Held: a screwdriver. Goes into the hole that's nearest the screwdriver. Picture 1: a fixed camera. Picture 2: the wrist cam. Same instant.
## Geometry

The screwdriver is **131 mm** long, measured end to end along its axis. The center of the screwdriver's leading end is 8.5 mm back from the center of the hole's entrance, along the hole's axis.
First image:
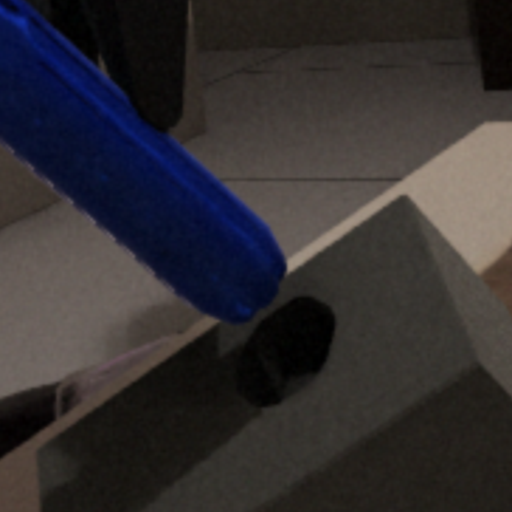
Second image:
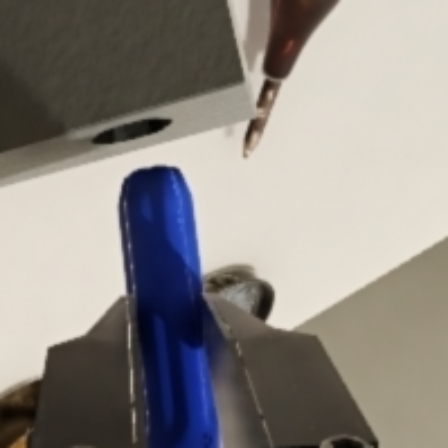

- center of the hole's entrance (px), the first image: [284, 350]
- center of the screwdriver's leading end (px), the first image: [260, 293]
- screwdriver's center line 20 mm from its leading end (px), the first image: [153, 197]
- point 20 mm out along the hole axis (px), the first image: [193, 261]
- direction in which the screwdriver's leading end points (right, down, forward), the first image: [0.66, 0.66, 0.35]
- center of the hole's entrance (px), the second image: [131, 131]
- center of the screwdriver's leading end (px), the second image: [151, 170]
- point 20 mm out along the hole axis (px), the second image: [154, 233]
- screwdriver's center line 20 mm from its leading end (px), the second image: [163, 275]
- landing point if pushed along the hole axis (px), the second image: [141, 126]
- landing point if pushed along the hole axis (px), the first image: [297, 330]
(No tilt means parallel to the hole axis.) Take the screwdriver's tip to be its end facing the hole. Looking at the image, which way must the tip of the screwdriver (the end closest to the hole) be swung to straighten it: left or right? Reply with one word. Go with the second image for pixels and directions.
left
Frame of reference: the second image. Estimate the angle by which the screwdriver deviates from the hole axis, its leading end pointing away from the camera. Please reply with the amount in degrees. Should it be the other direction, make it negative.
6
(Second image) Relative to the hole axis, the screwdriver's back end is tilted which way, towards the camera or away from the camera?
towards
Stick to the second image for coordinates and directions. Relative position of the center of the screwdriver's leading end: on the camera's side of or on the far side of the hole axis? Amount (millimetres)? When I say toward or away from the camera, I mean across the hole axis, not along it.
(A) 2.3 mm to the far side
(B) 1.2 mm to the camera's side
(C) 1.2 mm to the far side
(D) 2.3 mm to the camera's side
D
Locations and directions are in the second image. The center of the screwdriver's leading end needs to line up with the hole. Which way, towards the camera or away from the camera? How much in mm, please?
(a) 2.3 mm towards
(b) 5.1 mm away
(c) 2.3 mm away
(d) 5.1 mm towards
c
